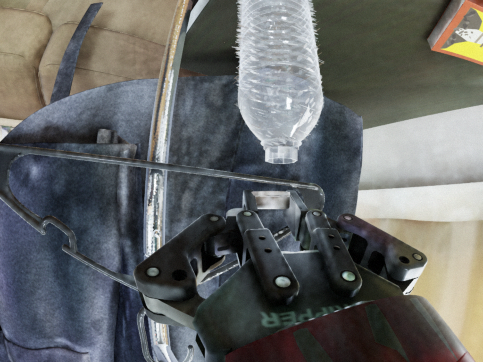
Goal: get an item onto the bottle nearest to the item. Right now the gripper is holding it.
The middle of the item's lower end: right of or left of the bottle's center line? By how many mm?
Left, 7.5 mm
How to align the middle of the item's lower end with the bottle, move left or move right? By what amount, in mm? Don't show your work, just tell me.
Right, 7.5 mm
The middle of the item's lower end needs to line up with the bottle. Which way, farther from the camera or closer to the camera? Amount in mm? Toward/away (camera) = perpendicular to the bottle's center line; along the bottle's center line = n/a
Unclear from this view: probably between 9.0 mm closer and 6.0 mm farther. A closer look or another angle would help.
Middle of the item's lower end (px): x=270, y=192
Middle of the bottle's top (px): x=281, y=160
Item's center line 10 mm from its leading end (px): x=270, y=206
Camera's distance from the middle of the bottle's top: 16.3 cm
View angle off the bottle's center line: 79°
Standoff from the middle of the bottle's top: 21.9 mm
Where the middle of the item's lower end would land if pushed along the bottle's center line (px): x=270, y=162
